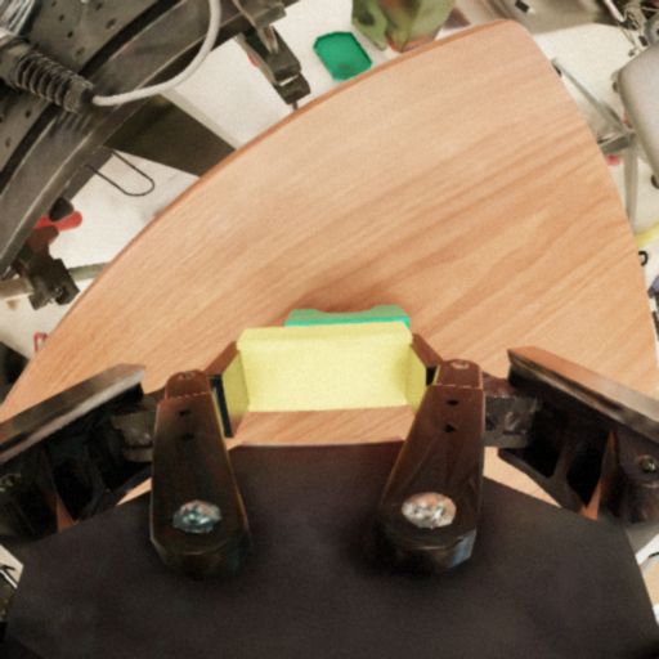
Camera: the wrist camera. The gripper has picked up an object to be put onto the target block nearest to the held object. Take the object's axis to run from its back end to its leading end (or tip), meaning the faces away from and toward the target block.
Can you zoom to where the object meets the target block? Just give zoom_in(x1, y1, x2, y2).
zoom_in(140, 170, 440, 470)
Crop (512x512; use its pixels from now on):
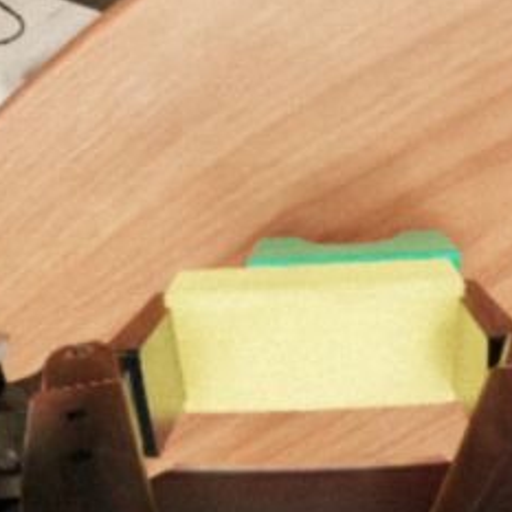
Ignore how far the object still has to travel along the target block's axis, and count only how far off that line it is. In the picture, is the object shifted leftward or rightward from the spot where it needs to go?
It's shifted leftward.
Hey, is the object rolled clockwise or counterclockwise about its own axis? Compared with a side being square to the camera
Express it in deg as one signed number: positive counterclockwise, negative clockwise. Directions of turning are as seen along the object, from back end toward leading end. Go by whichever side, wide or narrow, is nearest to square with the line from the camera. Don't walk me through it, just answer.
4
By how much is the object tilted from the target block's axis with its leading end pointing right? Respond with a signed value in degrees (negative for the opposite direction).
-1
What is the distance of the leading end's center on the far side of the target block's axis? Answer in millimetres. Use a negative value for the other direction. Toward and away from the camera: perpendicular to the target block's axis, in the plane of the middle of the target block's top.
-8.0
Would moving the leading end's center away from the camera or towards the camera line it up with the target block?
Away
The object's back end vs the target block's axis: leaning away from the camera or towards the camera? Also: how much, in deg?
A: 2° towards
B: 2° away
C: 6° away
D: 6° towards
C
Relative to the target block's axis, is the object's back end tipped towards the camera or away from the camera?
Away
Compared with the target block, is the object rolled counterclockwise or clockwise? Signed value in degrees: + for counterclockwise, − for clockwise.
-1
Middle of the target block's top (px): (355, 305)
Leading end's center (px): (316, 322)
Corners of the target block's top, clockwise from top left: (244, 260), (461, 249), (459, 346), (253, 357)
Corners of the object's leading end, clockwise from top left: (177, 268), (450, 256), (444, 369), (195, 379)
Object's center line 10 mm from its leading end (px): (315, 343)
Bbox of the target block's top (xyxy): [244, 249, 461, 357]
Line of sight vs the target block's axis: 19°
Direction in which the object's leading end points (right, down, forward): [0.00, -0.37, 0.93]
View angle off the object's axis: 27°
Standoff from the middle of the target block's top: 33.3 mm
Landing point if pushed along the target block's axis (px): (318, 279)
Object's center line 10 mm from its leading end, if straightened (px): (315, 338)
